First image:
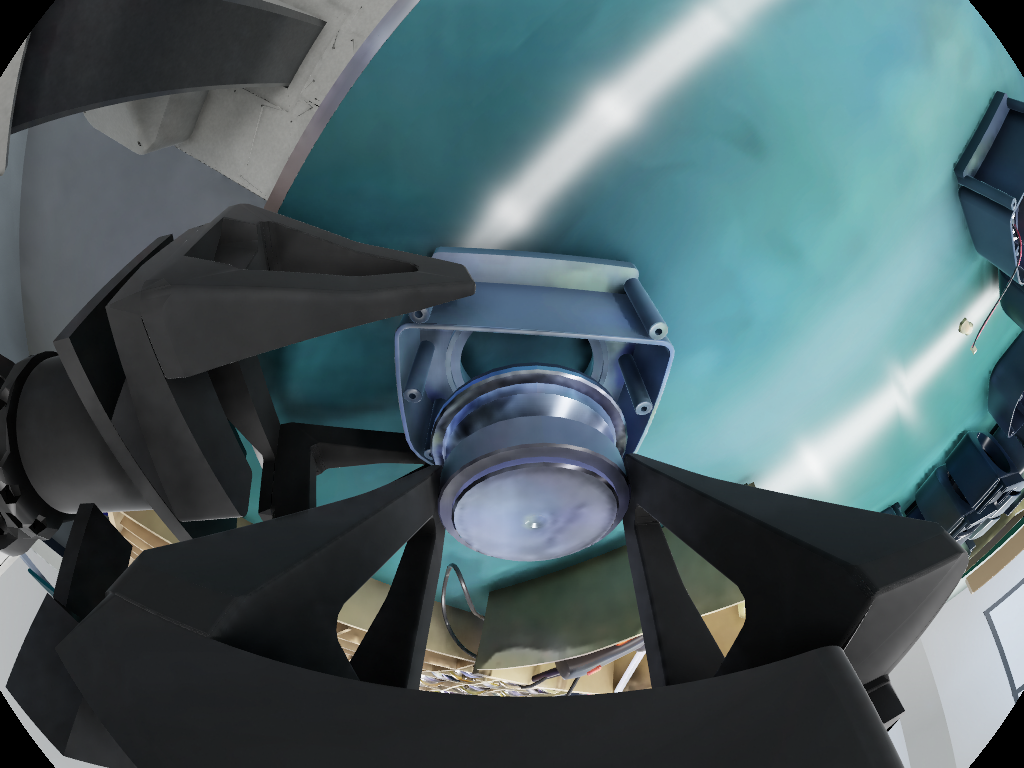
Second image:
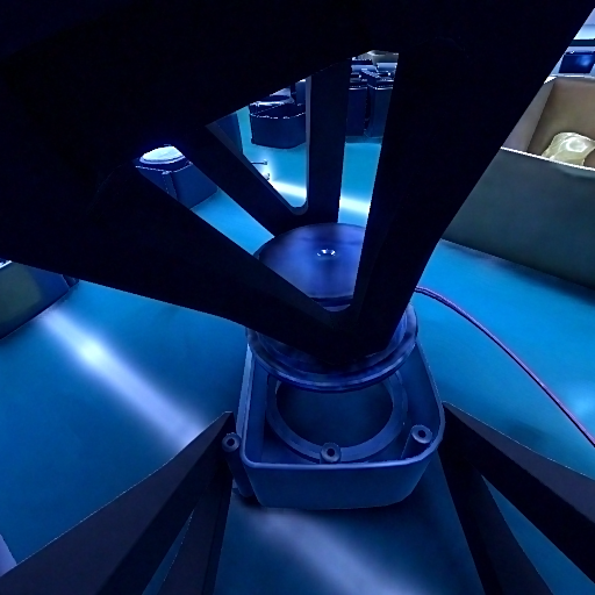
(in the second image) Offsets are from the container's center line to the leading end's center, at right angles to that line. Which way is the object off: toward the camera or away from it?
Toward the camera, 1.2 mm.
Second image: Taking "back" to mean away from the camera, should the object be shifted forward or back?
back
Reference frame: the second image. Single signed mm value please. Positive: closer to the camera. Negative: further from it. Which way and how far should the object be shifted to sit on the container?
-1.2
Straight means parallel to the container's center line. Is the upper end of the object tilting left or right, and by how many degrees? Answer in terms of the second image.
Left, 3 degrees
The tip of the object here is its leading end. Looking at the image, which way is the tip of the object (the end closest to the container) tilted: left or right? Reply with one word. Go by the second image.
right
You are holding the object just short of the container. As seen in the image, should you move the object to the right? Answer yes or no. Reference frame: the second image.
Yes
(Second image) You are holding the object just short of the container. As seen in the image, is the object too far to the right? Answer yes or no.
No
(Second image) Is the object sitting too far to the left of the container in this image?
Yes
